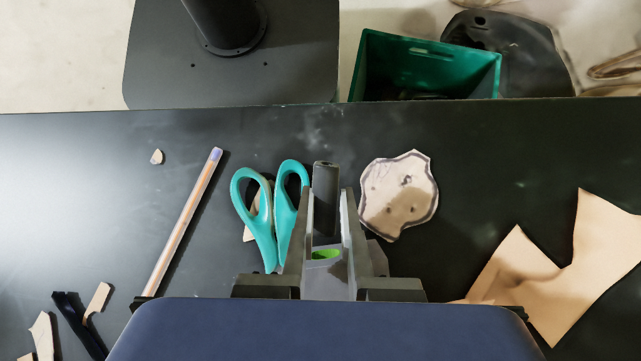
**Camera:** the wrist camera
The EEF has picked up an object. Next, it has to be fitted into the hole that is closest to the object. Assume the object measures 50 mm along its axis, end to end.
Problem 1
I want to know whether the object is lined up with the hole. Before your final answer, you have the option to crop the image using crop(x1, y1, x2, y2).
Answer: crop(240, 150, 410, 320)
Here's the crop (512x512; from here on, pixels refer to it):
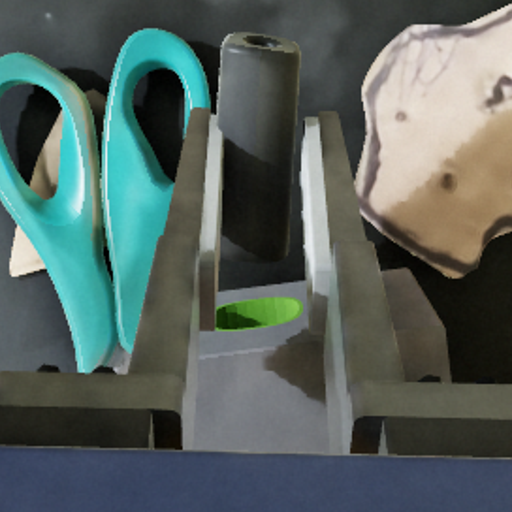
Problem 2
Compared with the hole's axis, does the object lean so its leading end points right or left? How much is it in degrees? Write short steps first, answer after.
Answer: Leading end at (248, 246)
30 mm back along its center line: (257, 124)
If it were straight, that would be at (230, 117)
The difference has a component of 24.9 px right
At about 4.48 px/mm, that's 24.9 / 4.48 = 5.6 mm
Its tail end leans asin(5.6 / 30) = 11° that way, so its leading end points left
So: Left, 11°
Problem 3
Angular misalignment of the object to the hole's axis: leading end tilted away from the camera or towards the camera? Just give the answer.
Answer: Away
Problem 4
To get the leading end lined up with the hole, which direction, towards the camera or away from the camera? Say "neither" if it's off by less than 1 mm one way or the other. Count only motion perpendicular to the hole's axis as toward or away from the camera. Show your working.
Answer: Leading end at (248, 246), hole at (254, 313)
Gap along the axis ≈ 14.0 mm
Pushed straight in, it lands at (255, 305)
Its miss has a component of 7.9 px away from the camera
Scale that way ≈ 1.42 px/mm
Offset = 7.9 / 1.42 = 5.6 mm
So: Towards
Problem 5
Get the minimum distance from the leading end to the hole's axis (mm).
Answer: 5.6 mm
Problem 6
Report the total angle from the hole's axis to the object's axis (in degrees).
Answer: 18°
